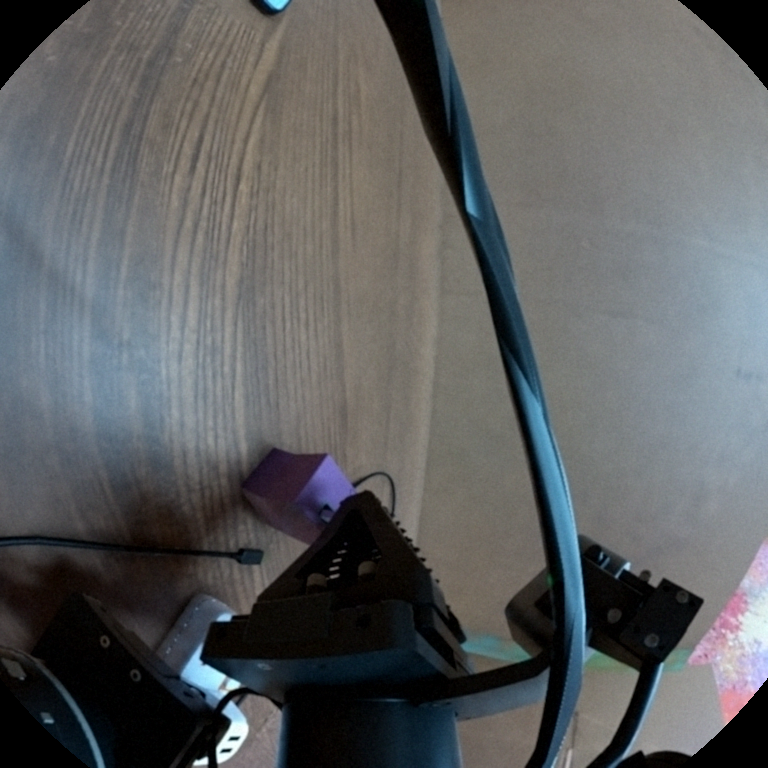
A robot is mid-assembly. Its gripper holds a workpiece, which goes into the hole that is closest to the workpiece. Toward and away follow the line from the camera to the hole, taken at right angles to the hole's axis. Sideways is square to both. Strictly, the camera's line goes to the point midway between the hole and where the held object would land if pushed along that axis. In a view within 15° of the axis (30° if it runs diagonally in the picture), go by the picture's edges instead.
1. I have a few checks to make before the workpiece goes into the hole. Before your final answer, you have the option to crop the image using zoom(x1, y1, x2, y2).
zoom(280, 470, 380, 570)
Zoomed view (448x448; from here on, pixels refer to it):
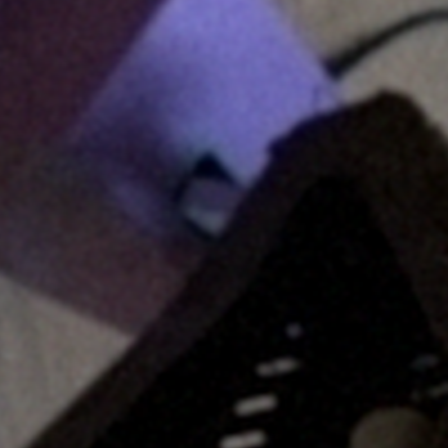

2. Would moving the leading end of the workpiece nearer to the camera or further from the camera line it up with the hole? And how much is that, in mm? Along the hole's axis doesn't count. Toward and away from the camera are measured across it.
3.2 mm further

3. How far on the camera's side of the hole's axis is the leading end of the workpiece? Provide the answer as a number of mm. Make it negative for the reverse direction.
3.2

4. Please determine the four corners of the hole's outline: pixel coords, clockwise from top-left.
(206, 143), (274, 223), (241, 280), (169, 202)

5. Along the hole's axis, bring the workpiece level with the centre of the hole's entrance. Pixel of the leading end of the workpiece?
(206, 212)

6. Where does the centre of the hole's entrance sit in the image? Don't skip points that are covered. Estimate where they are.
(224, 213)

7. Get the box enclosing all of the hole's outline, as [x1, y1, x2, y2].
[169, 143, 274, 280]

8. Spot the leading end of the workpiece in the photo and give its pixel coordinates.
(214, 213)

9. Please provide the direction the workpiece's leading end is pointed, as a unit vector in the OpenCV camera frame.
[-0.82, 0.16, 0.55]

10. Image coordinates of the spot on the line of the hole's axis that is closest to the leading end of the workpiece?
(232, 214)

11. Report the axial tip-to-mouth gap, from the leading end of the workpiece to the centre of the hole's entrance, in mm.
1.4

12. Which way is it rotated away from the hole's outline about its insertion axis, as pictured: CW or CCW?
CCW

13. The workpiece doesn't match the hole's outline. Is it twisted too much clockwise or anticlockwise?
anticlockwise
